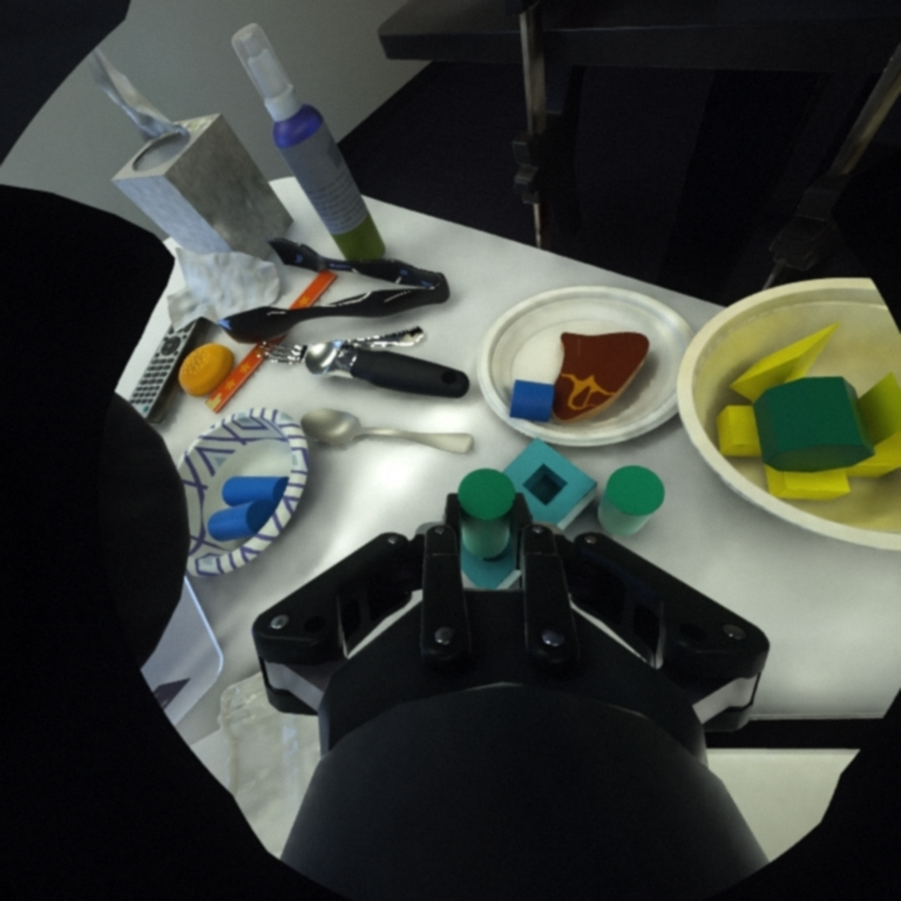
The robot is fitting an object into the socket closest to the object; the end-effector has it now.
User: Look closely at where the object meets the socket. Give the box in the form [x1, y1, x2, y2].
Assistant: [400, 470, 540, 610]
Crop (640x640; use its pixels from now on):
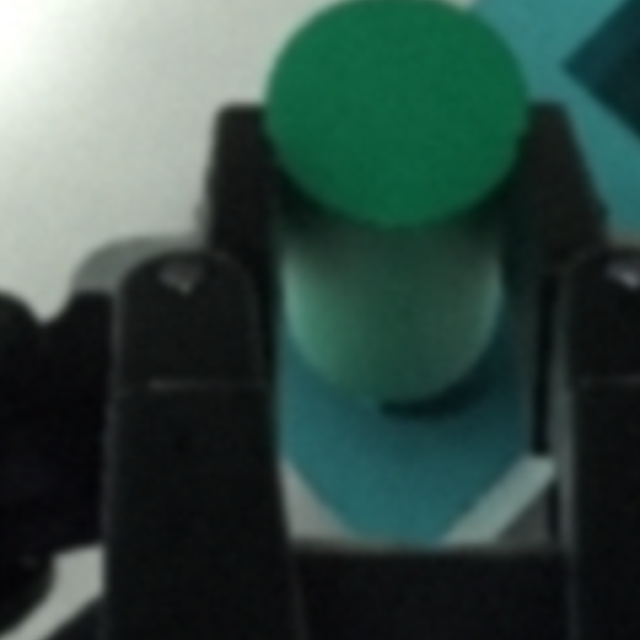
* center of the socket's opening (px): (419, 310)
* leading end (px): (389, 299)
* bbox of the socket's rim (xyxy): [317, 207, 525, 419]
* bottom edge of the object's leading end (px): (394, 403)
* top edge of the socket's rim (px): (415, 207)
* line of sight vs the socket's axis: 14°
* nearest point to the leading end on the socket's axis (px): (410, 301)
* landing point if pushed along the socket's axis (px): (399, 308)
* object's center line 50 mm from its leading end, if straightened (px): (300, 213)
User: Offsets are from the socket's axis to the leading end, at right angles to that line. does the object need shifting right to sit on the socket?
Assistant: yes
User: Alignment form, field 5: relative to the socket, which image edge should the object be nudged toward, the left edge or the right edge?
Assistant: Right edge
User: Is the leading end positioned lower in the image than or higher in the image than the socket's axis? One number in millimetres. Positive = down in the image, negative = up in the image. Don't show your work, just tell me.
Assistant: -0.4
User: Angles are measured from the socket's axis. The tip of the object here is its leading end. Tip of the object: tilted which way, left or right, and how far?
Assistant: 12° to the left
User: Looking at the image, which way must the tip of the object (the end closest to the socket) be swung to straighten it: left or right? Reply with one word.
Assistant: right
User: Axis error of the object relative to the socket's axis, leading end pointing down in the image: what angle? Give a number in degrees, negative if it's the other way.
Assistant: +10
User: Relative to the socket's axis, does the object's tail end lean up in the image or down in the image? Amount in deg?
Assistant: up, 10°
